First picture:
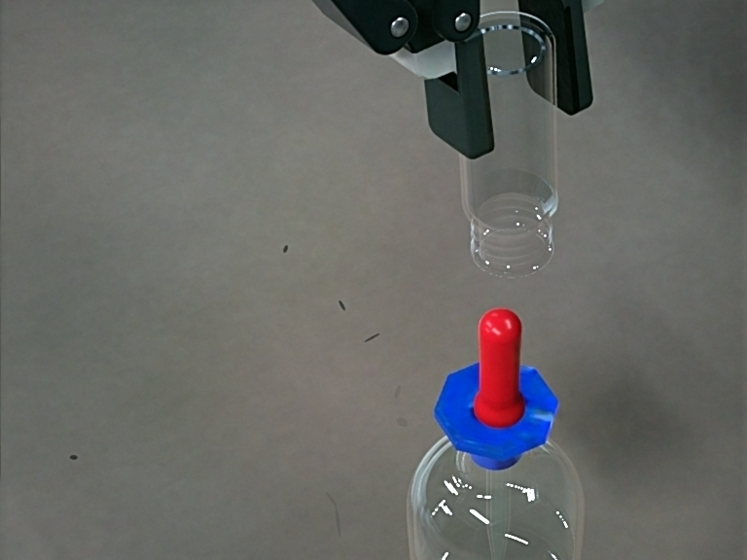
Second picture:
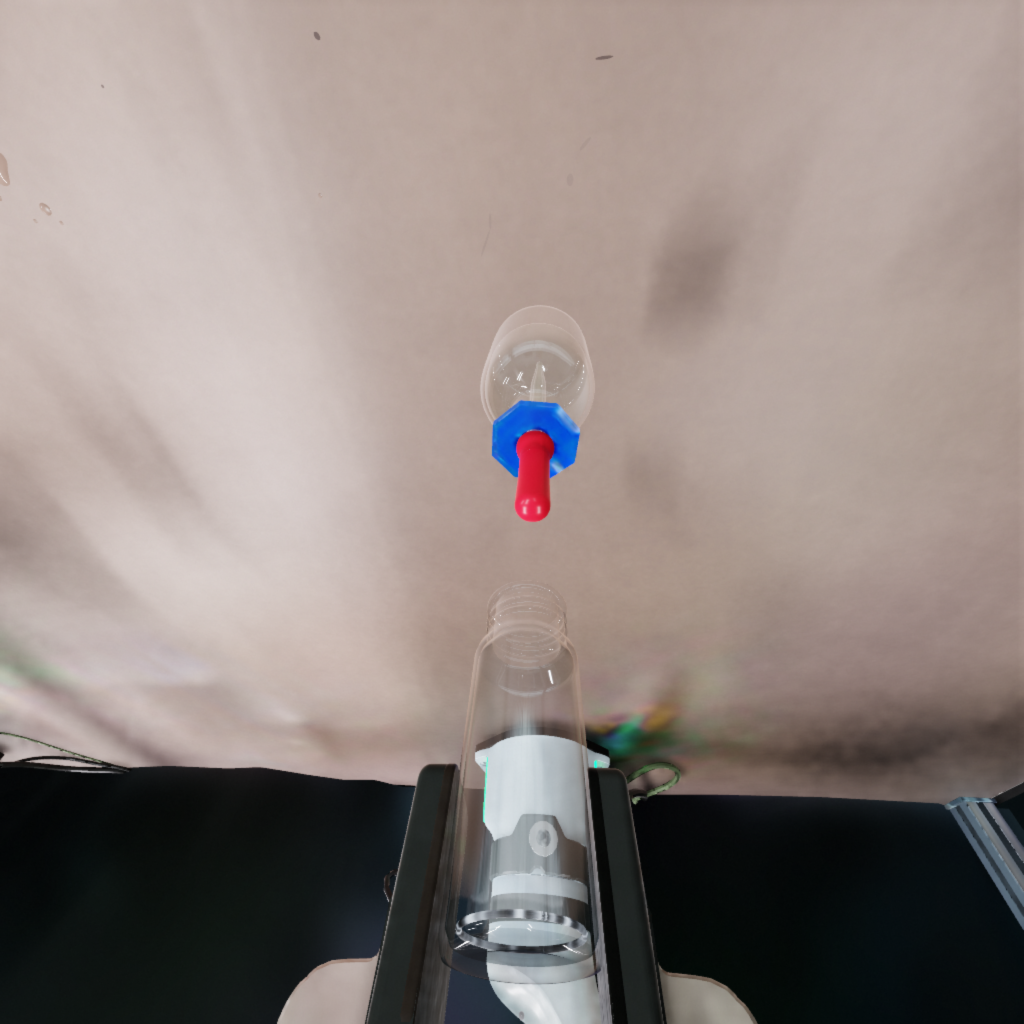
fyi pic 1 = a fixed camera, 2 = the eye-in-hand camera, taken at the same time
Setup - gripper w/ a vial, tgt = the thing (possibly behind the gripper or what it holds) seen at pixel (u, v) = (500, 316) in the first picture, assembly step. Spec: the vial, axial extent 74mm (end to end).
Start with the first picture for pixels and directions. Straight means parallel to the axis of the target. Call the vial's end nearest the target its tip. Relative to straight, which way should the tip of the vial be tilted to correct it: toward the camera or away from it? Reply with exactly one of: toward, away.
away
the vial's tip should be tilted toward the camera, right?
no
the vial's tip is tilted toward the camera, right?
yes
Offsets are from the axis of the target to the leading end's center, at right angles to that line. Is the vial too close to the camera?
Yes.
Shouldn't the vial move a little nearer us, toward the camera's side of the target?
No
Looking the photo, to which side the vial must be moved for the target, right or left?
Left
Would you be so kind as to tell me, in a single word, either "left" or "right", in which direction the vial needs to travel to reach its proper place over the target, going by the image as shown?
left
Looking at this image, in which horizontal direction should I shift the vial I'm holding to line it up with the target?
To the left.
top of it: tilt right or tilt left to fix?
right
